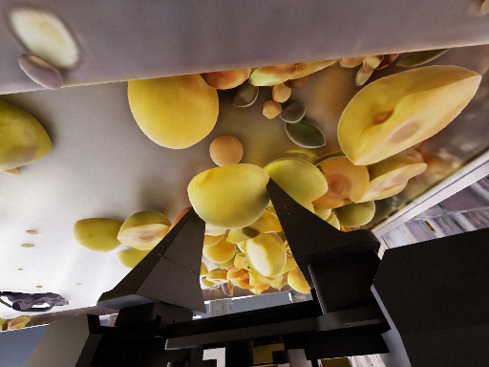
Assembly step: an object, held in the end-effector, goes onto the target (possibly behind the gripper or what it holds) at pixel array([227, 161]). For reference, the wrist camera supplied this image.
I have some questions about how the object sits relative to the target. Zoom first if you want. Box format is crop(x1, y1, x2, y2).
crop(150, 90, 290, 230)
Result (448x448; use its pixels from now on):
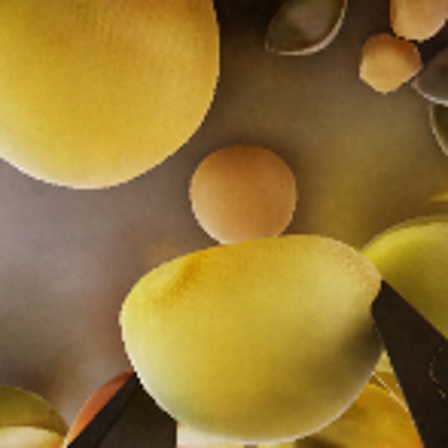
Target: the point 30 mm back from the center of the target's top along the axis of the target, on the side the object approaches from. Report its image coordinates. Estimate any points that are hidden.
[256, 317]
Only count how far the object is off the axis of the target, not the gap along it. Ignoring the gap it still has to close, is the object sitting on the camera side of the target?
No
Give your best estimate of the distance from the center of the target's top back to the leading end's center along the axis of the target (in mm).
27
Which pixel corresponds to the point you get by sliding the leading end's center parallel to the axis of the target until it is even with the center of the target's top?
[248, 236]
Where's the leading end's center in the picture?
[256, 316]
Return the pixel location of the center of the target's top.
[247, 228]
